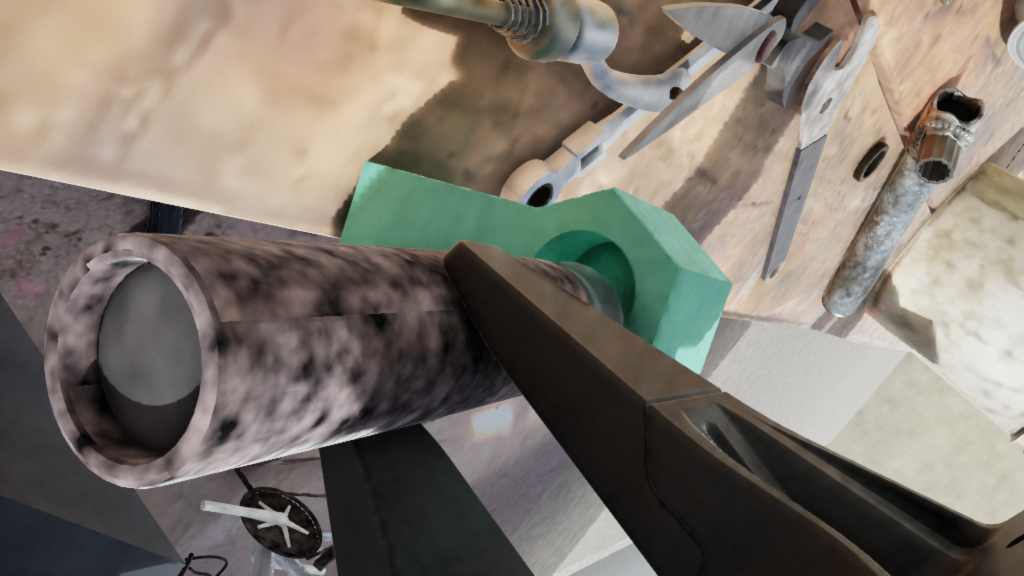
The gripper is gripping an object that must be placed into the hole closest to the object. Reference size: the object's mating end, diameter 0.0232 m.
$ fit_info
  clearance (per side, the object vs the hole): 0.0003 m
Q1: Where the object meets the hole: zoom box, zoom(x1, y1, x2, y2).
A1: zoom(250, 56, 770, 576)
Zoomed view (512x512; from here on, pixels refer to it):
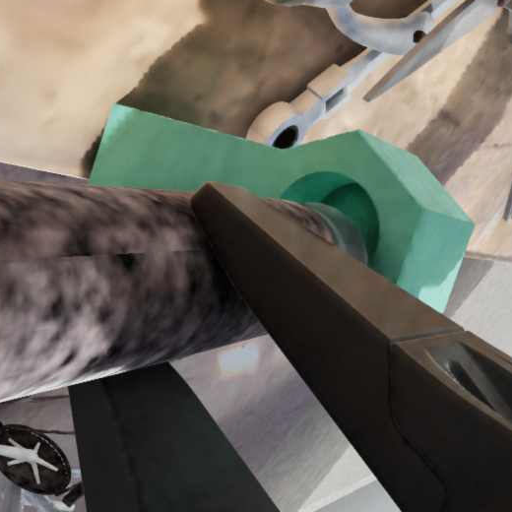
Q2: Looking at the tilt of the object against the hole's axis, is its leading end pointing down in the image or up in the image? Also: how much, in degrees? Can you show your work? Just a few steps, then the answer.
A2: Leading end at [314, 260]
50 mm back along its center line: [172, 271]
If it were straight, that would be at [166, 245]
The difference has a component of 25.0 px down in the image
At about 7.02 px/mm, that's 25.0 / 7.02 = 3.6 mm
Its tail end leans asin(3.6 / 50) = 4° that way, so its leading end points up in the image
=> up, 4°
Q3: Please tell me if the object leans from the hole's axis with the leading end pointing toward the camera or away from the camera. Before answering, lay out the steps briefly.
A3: Leading end at [314, 260]
50 mm back along its center line: [172, 271]
If it were straight, that would be at [166, 245]
The difference has a component of 9.1 px toward the camera
At about 5.8 px/mm, that's 9.1 / 5.8 = 1.6 mm
Its tail end leans asin(1.6 / 50) = 2° that way, so its leading end points away from the camera
=> away
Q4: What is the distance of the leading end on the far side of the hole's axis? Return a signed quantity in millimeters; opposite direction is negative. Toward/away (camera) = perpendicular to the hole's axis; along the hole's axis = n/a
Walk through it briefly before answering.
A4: Leading end at [314, 260], hole at [322, 230]
Gap along the axis ≈ 3.6 mm
Pushed straight in, it lands at [322, 261]
Its miss has a component of 4.0 px toward the camera
Scale that way ≈ 4.61 px/mm
Offset = 4.0 / 4.61 = 0.9 mm
=> -0.9
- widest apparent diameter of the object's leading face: 116 px
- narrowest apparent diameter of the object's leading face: 106 px
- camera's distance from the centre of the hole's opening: 17.0 cm
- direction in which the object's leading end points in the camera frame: [0.46, 0.00, 0.89]
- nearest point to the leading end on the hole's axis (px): [315, 228]
